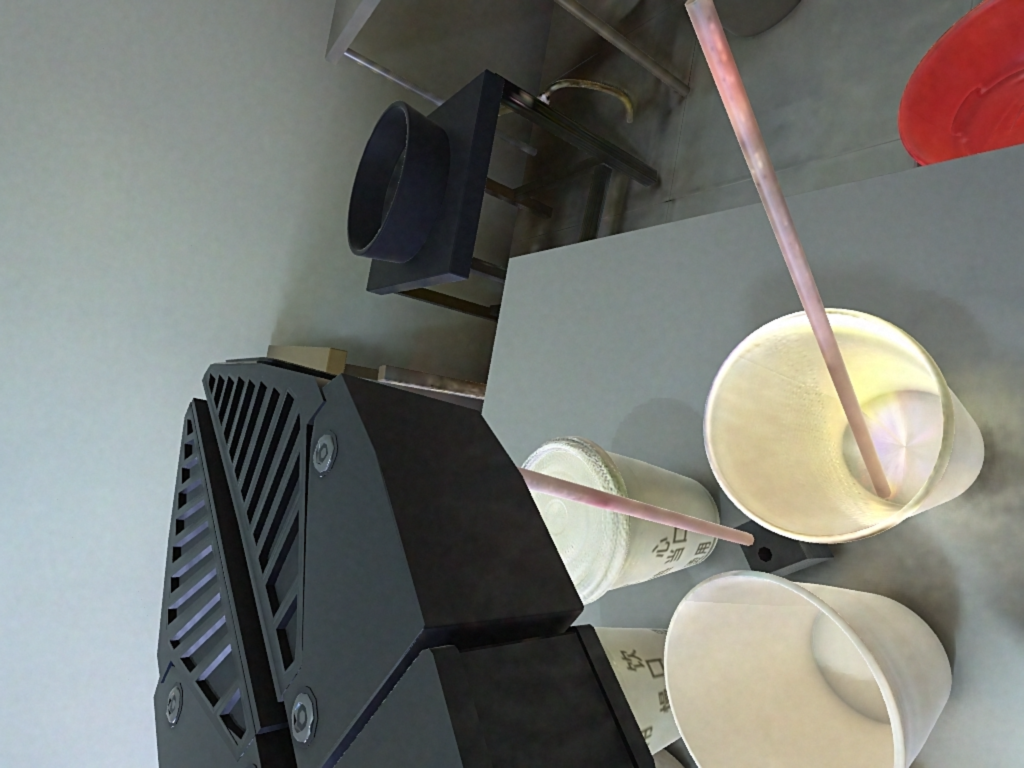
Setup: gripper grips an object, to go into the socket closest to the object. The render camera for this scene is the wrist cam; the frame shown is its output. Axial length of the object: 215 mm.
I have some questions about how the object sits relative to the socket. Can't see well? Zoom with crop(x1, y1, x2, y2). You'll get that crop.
crop(700, 470, 810, 580)
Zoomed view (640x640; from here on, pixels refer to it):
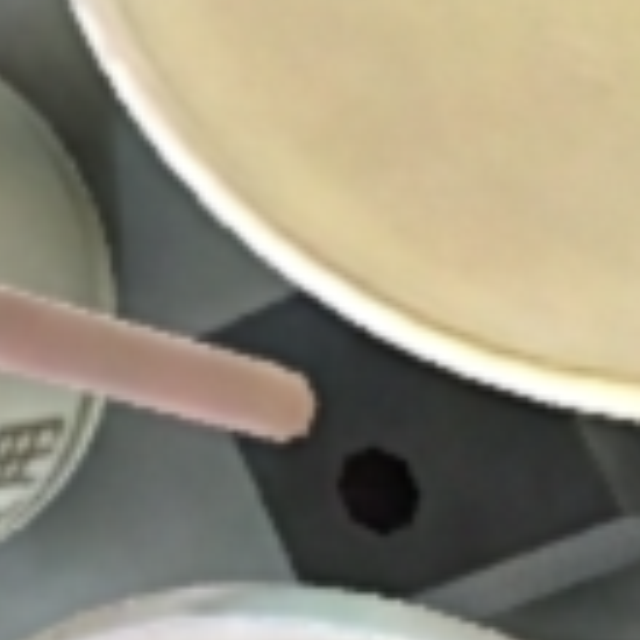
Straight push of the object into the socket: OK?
No. Swing the object's back end 7.0° down in the image and 5.9° away from the camera, pivoting on its leading end. Shift the object 6.8 mm down in the image and 4.7 mm away from the camera. Then guide it straight in.
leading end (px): (281, 404)
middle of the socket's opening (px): (378, 490)
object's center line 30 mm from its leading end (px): (90, 351)
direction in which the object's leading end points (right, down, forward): [0.74, 0.31, 0.61]
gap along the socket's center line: 20.7 mm
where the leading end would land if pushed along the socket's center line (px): (418, 402)
